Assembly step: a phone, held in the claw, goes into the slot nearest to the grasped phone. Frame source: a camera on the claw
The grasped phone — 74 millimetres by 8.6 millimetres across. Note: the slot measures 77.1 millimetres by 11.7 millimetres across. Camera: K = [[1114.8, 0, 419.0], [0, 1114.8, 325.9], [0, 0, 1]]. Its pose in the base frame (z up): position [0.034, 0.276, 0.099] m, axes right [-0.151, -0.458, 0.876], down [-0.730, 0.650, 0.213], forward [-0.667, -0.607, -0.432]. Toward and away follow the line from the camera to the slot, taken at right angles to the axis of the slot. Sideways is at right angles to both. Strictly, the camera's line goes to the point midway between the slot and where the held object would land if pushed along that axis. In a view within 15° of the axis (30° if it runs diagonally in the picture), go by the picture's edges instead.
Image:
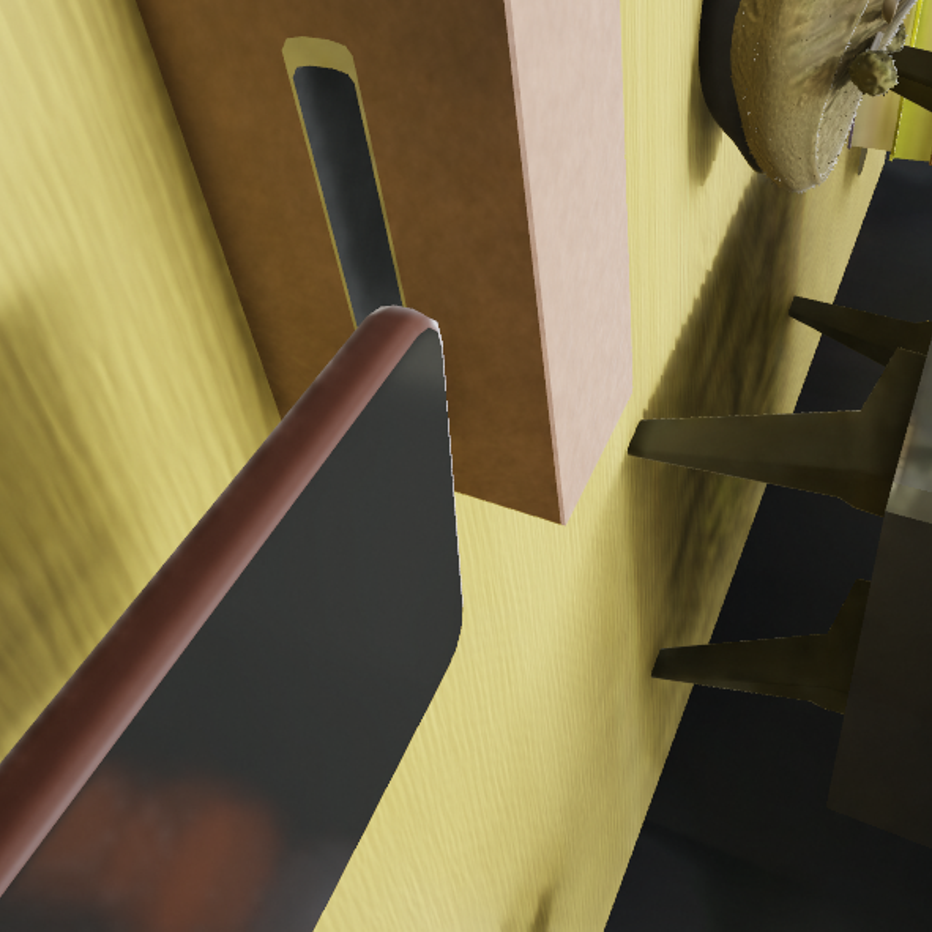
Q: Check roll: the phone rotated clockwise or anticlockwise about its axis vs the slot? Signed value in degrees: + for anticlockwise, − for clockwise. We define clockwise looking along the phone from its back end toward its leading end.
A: -1.0
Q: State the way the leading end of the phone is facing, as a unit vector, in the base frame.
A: [-0.14, -0.99, -0.06]
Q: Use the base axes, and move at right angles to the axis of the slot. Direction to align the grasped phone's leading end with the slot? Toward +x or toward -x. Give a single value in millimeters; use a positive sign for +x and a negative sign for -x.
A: 14.0
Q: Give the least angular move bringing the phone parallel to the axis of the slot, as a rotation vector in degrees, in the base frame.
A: [-4, 0, 8]
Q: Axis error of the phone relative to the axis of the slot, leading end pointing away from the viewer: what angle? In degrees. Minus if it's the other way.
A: 8.7
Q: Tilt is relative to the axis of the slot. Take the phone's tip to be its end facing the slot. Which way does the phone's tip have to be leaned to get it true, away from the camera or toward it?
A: Toward
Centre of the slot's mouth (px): (365, 257)
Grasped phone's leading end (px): (434, 475)
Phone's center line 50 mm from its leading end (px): (274, 732)
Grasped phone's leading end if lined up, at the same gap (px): (272, 374)
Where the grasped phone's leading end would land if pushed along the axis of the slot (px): (513, 348)
